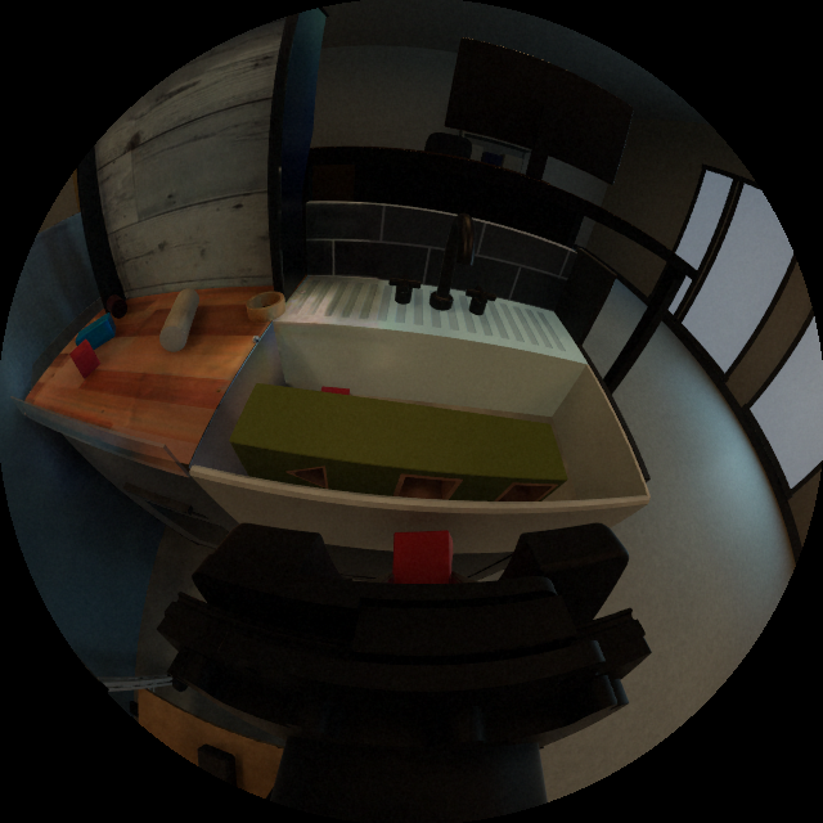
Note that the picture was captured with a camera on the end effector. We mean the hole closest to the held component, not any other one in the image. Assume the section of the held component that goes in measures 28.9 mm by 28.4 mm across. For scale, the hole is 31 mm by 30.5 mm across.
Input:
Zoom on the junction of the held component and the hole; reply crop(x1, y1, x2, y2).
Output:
crop(350, 420, 560, 630)
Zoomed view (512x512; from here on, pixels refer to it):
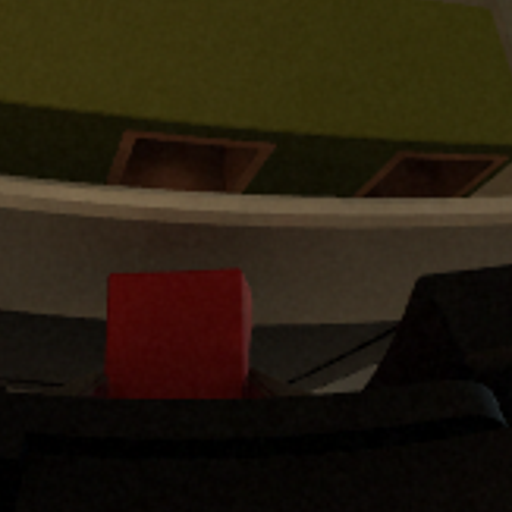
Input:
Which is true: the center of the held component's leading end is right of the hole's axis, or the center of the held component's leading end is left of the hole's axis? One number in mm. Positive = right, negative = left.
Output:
-0.5
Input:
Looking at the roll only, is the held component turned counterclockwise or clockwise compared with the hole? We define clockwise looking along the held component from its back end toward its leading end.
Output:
counterclockwise
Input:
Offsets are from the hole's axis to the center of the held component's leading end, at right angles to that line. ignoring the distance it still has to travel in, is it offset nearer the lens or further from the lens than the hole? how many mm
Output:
nearer the lens, 6.8 mm
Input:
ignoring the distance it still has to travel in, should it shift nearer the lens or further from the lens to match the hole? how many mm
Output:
further from the lens, 6.8 mm
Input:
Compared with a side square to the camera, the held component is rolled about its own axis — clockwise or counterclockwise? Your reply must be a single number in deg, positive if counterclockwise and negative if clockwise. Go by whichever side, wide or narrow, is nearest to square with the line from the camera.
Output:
9.4
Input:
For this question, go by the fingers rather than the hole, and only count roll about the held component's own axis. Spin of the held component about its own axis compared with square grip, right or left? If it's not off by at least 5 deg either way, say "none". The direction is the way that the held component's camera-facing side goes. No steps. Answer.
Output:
left
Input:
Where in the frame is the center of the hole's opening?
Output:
(185, 170)
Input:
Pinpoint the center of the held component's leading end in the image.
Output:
(184, 282)
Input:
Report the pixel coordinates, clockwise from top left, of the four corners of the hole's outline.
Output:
(136, 137), (260, 148), (226, 197), (117, 187)
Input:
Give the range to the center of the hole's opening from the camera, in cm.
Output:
18.3 cm
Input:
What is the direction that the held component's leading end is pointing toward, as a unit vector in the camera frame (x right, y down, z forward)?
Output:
[0.02, -0.80, 0.60]
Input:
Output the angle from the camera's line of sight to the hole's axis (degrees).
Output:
64.6
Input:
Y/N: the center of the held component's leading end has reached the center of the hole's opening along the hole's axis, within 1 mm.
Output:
no
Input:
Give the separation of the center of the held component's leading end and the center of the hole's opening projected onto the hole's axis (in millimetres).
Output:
32.5
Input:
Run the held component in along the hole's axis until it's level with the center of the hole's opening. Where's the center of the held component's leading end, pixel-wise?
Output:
(183, 158)
